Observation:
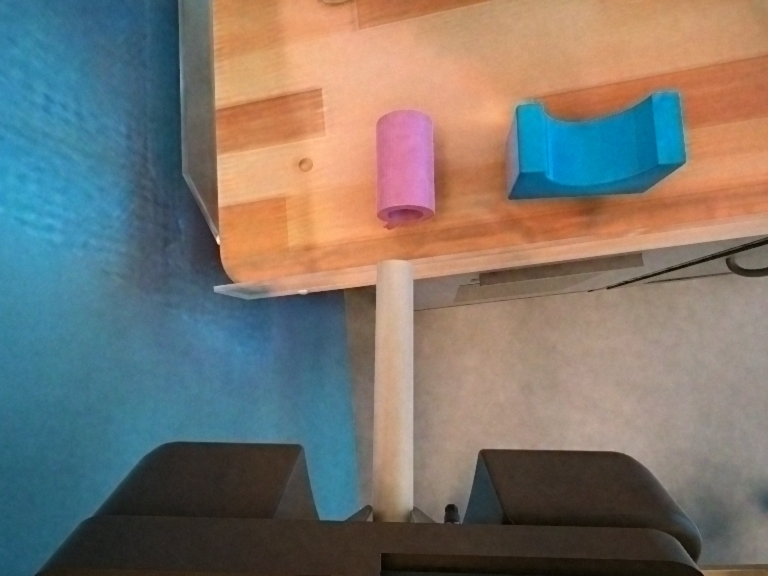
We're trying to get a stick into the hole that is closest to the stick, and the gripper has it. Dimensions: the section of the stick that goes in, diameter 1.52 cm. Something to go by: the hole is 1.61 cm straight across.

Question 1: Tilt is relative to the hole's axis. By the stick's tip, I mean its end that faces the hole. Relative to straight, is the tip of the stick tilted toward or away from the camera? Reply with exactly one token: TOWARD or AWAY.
AWAY
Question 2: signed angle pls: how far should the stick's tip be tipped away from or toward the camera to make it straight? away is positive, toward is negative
-3°
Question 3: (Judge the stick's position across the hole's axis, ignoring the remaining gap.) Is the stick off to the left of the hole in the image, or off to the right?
It's off to the left.
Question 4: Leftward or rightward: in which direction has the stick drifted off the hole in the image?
Leftward
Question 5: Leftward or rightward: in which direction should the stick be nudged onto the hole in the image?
Rightward
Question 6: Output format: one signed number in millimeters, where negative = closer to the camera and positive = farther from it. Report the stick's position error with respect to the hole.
-11.2
